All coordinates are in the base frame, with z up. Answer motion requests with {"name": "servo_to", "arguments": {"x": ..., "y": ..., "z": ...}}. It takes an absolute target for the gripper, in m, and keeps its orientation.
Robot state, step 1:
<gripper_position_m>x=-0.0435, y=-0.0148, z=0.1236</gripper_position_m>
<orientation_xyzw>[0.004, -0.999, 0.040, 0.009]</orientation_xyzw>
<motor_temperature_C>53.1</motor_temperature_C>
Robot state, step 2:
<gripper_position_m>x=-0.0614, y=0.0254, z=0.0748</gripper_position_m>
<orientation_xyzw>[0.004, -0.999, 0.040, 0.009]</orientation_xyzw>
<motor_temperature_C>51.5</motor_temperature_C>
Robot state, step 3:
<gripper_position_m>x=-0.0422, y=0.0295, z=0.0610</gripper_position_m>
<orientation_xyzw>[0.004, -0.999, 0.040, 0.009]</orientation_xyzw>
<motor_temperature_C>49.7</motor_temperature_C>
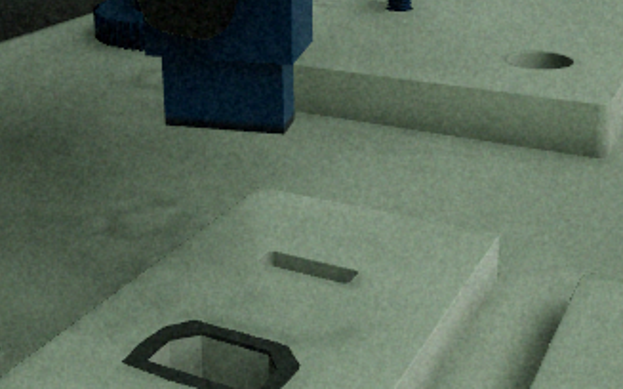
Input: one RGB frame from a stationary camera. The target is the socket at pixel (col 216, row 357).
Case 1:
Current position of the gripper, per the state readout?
x=-0.0422, y=0.0295, z=0.0610
